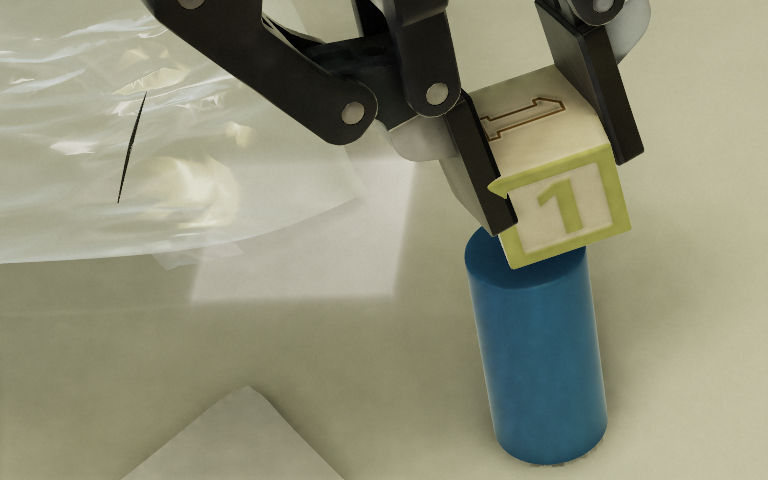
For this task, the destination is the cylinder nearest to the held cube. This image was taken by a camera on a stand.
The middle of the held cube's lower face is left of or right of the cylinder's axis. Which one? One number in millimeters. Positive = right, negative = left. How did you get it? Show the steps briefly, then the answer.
Leading end at (554, 206), cylinder at (524, 248)
Gap along the axis ≈ 10.3 mm
Pushed straight on, it lands at (558, 240)
Its miss has a component of 35.0 px right
Scale that way ≈ 4.26 px/mm
Offset = 35.0 / 4.26 = 8.2 mm
So: 8.2
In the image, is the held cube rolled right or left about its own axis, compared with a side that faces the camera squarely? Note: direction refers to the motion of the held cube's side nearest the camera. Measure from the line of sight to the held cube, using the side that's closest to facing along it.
Right
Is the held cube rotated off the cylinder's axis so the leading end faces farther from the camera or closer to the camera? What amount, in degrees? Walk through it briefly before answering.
If it were straight, the held cube would be seen about 50° from end-on
It's seen about 43° from end-on
Its top leans 50 - 43 = 7° closer to the camera, so its leading end points farther from the camera
So: Farther, 7°
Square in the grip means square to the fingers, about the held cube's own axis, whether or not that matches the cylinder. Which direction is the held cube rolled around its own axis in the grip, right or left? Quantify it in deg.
Left, 14°
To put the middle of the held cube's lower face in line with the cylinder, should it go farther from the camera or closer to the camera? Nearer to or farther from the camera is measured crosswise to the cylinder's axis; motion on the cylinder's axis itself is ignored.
Closer
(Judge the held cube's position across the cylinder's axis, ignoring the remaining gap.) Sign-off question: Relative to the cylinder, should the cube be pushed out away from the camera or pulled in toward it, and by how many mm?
In toward the camera, 1.2 mm
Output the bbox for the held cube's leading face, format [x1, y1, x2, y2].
[477, 142, 633, 274]
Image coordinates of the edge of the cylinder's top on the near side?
(529, 288)
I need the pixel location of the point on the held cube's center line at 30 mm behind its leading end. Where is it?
(528, 118)
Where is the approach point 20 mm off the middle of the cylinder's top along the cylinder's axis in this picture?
(514, 183)
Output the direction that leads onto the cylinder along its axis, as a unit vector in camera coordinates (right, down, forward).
[0.15, 0.75, 0.64]
